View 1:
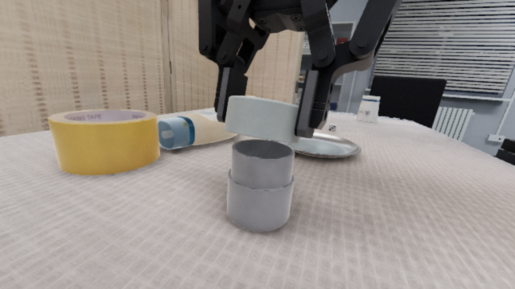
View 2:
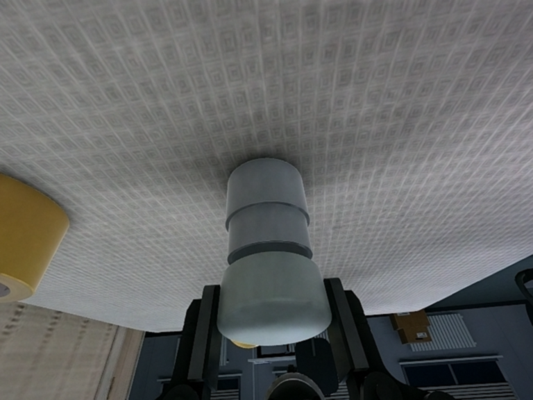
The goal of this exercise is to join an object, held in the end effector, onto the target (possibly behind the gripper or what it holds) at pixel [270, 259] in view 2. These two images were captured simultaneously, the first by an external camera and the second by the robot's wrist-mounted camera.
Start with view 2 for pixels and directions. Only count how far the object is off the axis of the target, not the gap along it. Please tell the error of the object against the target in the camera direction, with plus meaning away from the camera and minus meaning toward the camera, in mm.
+5 mm
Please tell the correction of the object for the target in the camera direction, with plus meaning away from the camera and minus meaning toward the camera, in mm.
-5 mm
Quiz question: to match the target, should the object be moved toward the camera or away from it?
Toward it
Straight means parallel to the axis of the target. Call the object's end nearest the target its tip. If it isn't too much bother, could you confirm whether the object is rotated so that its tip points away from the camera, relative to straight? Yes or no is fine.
Yes
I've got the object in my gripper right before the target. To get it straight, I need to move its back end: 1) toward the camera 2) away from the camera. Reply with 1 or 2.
2
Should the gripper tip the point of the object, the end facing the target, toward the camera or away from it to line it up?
Toward the camera
